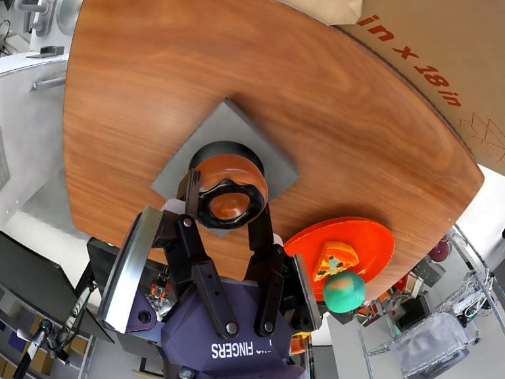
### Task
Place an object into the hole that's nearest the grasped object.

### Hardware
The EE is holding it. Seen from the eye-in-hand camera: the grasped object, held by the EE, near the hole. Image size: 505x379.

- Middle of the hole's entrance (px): (225, 176)
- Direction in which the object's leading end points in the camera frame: [-0.24, -0.62, 0.75]
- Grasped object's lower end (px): (224, 185)
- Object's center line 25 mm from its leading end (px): (229, 206)

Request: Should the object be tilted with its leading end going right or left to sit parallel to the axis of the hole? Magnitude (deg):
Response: Right, 14 degrees
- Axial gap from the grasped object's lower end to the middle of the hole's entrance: 13 mm
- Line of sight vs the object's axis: 38 degrees
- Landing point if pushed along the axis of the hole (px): (226, 176)
